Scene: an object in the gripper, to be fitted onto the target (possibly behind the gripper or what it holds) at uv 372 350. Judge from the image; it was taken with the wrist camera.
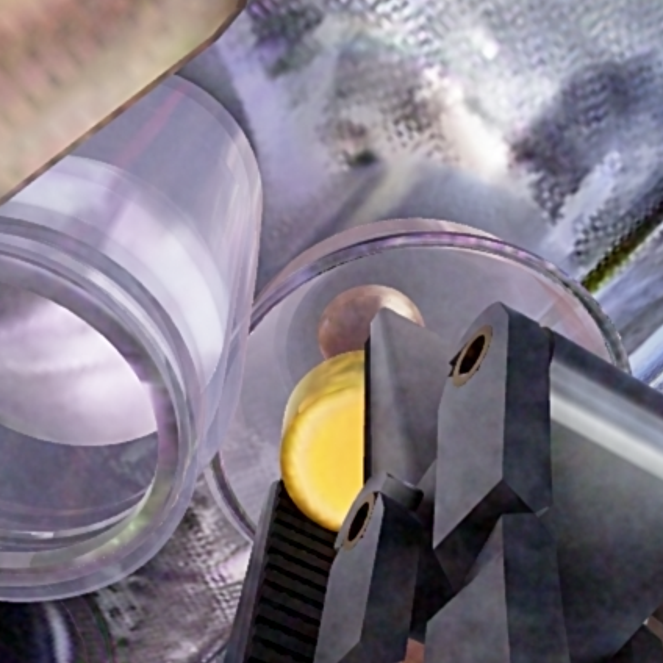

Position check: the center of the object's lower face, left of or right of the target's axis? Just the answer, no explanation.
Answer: Left
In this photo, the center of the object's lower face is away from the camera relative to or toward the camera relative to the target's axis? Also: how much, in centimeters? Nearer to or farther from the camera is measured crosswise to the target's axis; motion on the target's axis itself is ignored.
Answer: 0.00 cm
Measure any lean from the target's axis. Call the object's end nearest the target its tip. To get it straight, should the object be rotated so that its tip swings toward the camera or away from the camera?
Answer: Toward the camera
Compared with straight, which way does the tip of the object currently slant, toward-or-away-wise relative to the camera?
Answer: Away from the camera
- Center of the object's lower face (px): (365, 425)
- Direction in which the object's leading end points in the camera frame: [-0.08, -0.44, 0.90]
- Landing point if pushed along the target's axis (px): (360, 351)
